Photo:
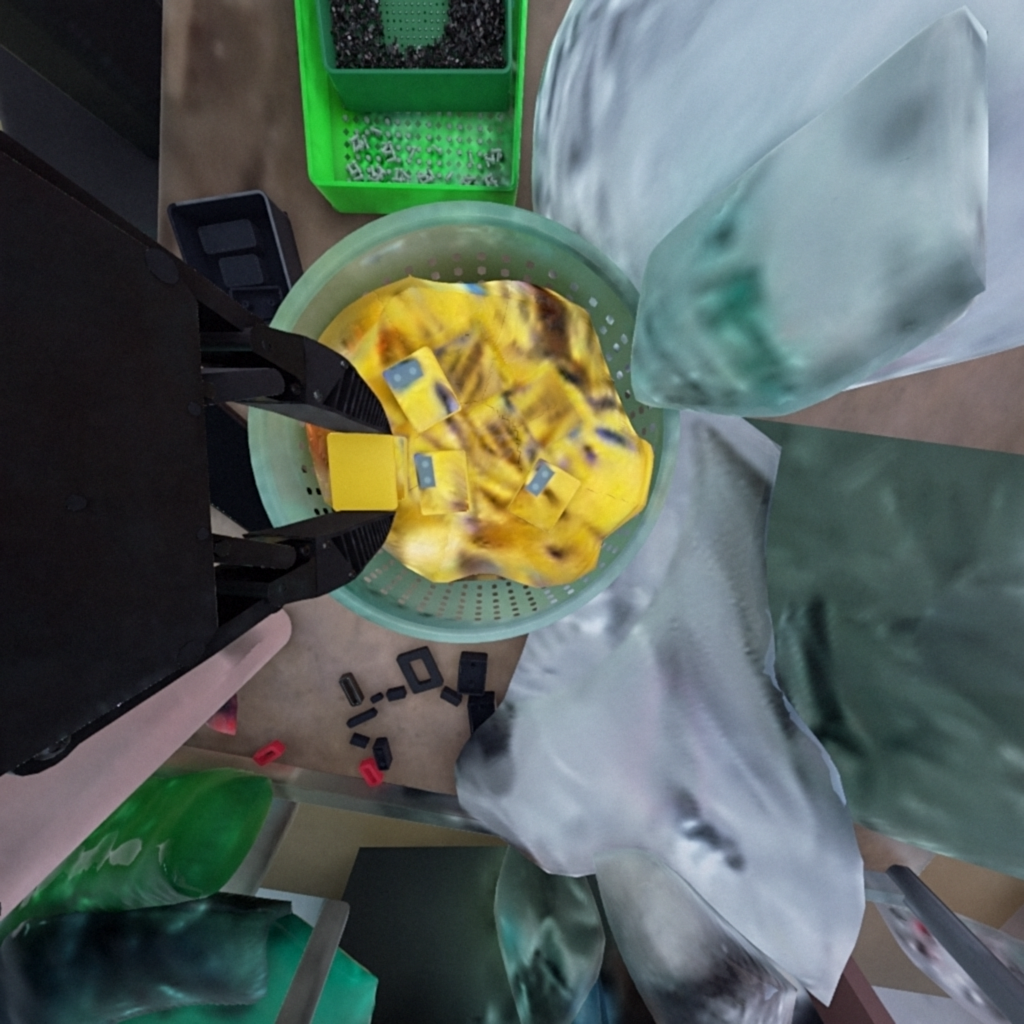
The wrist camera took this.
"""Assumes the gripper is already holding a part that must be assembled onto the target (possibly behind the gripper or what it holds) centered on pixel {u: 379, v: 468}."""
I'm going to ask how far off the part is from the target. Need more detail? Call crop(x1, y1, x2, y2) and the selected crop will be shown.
crop(300, 380, 450, 530)
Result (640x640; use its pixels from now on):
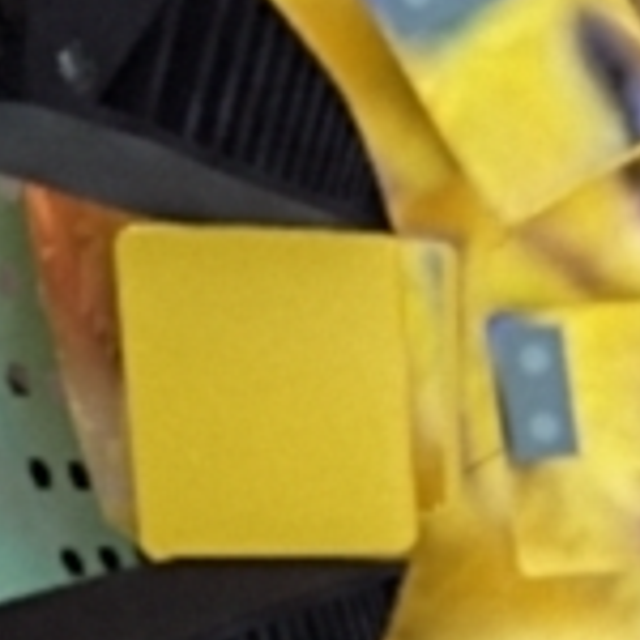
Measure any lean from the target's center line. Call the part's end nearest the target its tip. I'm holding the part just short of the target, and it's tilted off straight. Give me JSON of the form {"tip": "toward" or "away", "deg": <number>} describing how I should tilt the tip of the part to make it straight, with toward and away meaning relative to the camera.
{"tip": "toward", "deg": 9}
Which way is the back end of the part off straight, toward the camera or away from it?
Toward the camera, by 9°.
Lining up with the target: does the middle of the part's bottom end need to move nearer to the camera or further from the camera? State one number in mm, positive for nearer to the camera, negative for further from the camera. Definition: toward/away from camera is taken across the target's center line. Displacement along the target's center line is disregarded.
-3.7
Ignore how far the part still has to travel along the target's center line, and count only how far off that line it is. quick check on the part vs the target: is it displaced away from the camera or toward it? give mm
toward the camera, 3.7 mm
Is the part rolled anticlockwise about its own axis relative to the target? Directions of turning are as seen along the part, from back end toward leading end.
Yes
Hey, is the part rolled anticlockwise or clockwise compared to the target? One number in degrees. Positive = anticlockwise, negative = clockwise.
4
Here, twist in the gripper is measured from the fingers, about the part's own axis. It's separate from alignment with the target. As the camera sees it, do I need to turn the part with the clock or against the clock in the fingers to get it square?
with
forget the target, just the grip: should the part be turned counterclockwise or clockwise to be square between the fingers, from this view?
clockwise
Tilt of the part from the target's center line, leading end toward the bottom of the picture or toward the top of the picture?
Down
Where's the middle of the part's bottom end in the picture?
(280, 393)
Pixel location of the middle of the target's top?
(337, 376)
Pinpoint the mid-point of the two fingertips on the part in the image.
(309, 396)
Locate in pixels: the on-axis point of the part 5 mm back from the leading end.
(268, 394)
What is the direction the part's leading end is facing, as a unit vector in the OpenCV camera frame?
[-0.14, -0.14, 0.98]
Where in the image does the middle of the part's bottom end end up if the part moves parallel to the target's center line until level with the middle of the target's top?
(361, 369)
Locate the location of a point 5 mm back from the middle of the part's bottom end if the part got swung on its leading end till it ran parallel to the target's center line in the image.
(263, 399)
